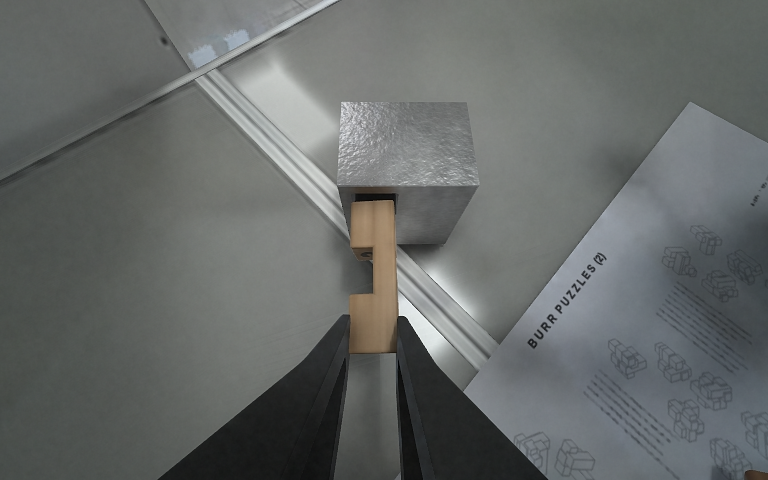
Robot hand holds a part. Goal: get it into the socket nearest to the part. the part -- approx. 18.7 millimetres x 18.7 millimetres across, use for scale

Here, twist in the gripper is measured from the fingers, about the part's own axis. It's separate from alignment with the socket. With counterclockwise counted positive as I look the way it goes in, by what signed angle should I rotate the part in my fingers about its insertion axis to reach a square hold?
-5°
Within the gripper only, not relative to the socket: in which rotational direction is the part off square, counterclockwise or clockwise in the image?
Counterclockwise
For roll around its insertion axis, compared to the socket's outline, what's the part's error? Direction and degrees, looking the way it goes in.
Counterclockwise 5°
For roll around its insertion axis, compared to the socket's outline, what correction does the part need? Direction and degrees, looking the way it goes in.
Clockwise 5°
